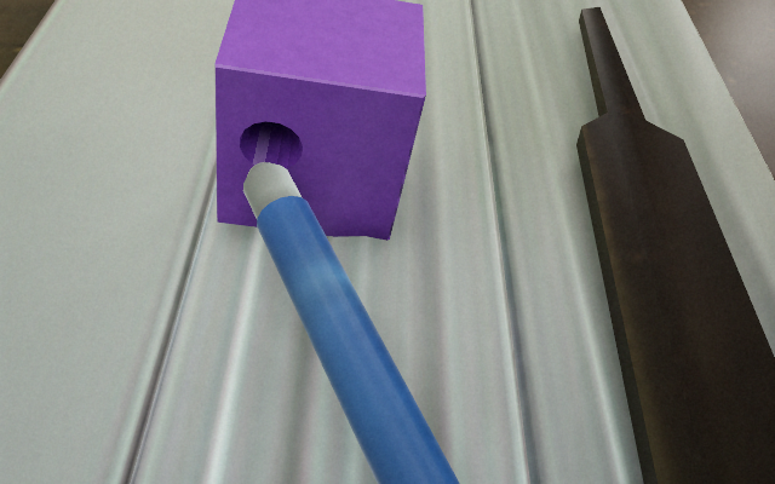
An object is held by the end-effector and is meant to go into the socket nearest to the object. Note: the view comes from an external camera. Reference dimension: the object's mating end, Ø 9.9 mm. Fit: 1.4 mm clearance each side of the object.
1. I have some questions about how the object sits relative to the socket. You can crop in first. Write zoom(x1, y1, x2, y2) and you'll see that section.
zoom(130, 0, 410, 280)
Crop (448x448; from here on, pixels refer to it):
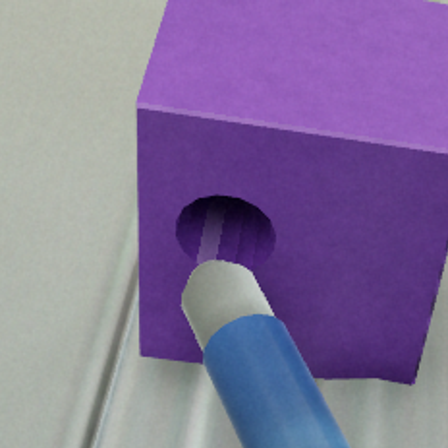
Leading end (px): (210, 276)
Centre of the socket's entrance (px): (225, 235)
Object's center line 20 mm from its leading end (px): (271, 398)
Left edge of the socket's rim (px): (175, 224)
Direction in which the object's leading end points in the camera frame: [-0.43, -0.71, 0.56]
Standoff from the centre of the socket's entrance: 12.5 mm
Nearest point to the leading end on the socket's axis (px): (212, 303)
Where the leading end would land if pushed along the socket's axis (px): (223, 208)

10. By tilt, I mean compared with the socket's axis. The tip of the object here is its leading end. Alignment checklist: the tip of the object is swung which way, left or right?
left

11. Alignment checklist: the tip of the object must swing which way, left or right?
right

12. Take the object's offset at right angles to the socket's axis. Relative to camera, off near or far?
Near

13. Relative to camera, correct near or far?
Far
